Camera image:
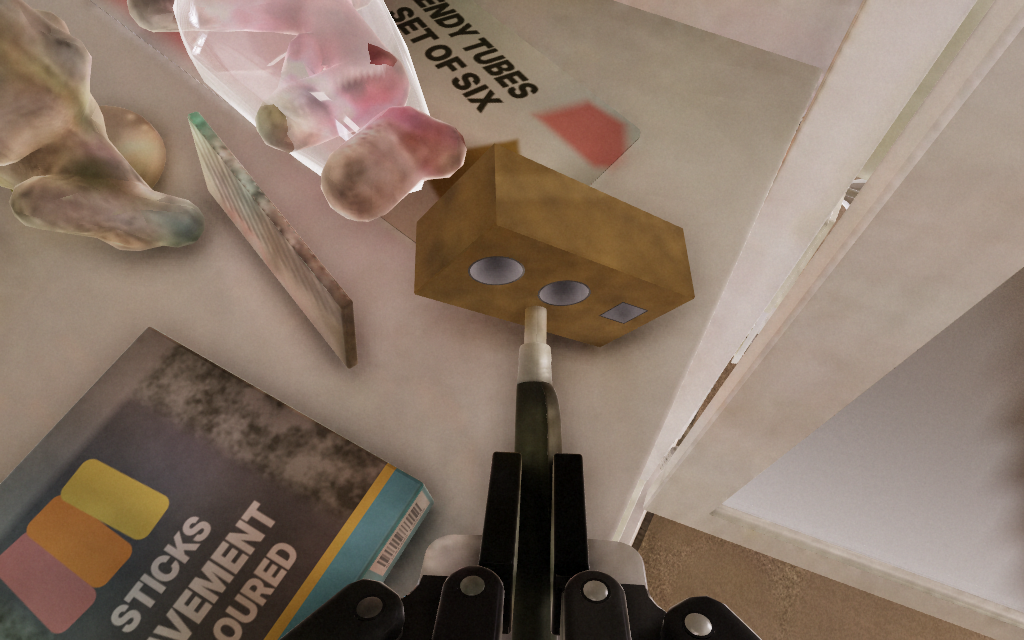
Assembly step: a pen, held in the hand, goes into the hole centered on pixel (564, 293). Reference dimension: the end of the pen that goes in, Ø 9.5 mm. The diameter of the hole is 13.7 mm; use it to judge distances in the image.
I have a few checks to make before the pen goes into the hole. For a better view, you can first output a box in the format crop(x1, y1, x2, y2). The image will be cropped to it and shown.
crop(470, 280, 630, 440)
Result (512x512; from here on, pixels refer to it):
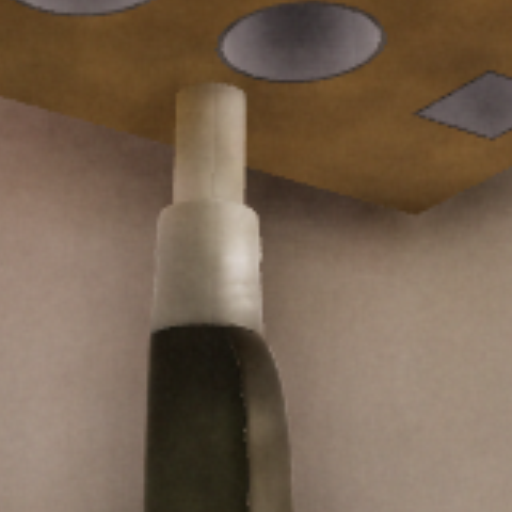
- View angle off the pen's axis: 69°
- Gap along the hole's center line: 2.3 mm
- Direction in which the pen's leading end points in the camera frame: [0.02, -0.94, 0.35]
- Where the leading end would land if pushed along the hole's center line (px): (209, 70)
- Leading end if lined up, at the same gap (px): (302, 66)
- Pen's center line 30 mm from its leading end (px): (208, 428)
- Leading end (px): (211, 93)
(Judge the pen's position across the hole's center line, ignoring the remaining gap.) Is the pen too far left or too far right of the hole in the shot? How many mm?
Left, 8.2 mm
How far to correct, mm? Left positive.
-8.2 mm
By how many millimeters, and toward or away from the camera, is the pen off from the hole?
3.9 mm away from the camera.
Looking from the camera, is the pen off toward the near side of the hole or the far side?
Far side
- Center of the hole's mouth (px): (301, 43)
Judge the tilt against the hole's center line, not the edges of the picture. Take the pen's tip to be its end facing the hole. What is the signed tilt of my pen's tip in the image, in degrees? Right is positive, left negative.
3°
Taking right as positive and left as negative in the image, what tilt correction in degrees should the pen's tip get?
-3°
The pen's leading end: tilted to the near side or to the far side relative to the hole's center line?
Near side
